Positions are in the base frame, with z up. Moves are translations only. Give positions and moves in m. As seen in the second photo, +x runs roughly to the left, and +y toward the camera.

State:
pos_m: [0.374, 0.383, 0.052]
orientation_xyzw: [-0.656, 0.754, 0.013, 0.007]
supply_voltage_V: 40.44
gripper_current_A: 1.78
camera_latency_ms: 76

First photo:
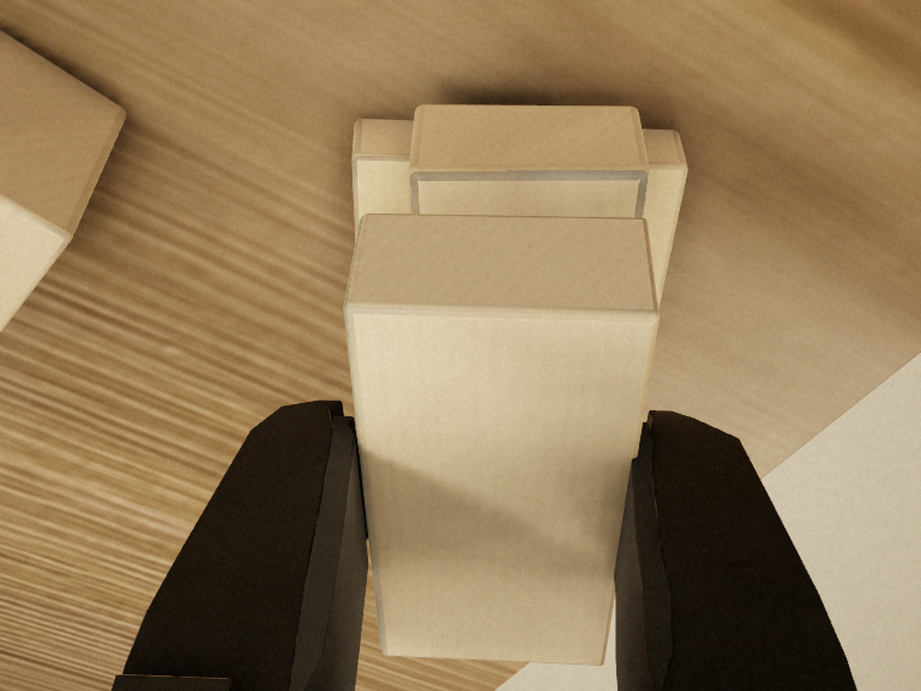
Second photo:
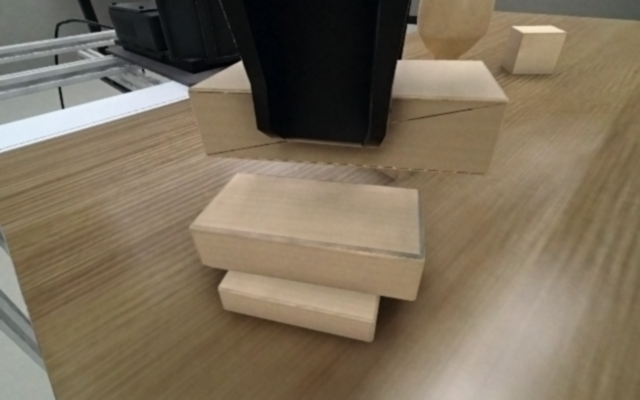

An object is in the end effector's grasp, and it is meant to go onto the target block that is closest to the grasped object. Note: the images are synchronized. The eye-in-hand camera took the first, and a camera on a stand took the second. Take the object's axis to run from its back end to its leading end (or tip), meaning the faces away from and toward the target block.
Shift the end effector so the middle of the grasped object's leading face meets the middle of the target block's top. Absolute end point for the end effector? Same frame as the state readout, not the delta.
[0.383, 0.385, 0.032]
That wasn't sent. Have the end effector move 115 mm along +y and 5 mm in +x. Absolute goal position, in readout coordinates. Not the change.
[0.379, 0.498, 0.052]
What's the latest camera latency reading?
76 ms
